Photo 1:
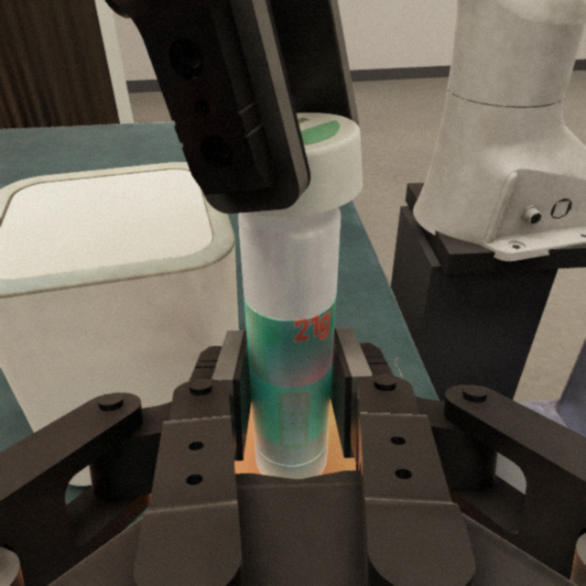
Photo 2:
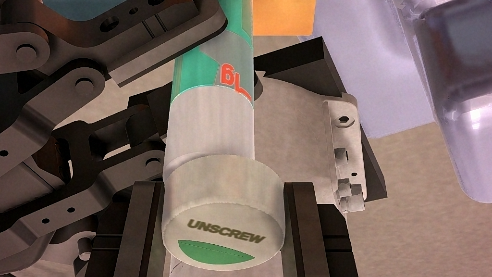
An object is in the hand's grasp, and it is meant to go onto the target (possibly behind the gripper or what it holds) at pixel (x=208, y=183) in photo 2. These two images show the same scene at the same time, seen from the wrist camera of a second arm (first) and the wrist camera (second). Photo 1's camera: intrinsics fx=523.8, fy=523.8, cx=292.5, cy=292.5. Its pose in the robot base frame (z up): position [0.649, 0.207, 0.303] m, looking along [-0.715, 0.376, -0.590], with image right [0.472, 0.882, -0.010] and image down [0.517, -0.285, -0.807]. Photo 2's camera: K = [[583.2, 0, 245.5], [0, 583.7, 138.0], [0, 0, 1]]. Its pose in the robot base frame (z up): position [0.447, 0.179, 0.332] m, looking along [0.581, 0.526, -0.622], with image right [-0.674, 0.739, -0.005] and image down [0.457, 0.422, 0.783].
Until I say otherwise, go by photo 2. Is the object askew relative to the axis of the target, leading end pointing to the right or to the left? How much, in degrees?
left, 1 degree
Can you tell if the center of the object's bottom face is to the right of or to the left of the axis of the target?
right
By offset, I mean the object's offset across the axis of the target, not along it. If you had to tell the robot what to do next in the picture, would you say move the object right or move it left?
I'd say move it left.
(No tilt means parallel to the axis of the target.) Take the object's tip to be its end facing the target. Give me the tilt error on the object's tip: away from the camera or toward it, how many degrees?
Away from the camera, 5°
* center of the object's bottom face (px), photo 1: (296, 188)
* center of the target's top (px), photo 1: (289, 209)
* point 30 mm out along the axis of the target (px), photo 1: (287, 77)
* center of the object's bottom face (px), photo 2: (224, 194)
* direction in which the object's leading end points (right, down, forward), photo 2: [-0.01, -0.72, 0.69]
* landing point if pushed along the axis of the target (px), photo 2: (224, 183)
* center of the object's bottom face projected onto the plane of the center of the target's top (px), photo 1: (296, 202)
